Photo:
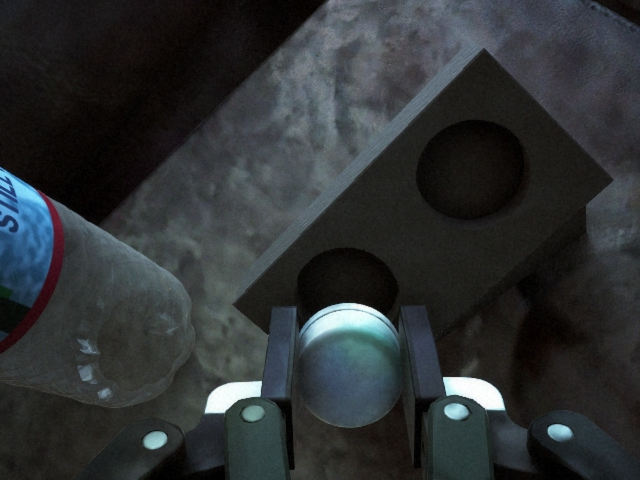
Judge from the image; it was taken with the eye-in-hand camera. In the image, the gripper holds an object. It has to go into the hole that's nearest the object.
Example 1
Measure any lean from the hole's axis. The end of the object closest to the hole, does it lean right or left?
It leans left.
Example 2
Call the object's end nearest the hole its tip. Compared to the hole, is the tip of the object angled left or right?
Left.
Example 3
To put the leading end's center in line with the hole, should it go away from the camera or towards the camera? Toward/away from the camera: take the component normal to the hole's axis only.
Towards
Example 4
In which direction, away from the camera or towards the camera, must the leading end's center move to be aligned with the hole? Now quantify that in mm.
Towards, 10.4 mm
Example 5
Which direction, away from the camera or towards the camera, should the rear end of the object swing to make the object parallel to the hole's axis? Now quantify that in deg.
Away, 7°
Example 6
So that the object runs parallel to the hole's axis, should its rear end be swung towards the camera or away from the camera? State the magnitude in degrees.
Away, 7°
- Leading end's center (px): (348, 354)
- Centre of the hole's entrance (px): (346, 296)
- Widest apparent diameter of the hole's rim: 105 px
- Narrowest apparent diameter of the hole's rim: 96 px
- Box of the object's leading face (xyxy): [294, 302, 402, 404]
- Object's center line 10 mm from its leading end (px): (350, 368)
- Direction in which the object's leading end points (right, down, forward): [0.00, -0.21, 0.98]
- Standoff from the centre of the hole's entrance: 14.1 mm
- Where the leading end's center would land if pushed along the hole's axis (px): (350, 330)
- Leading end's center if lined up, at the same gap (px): (344, 318)
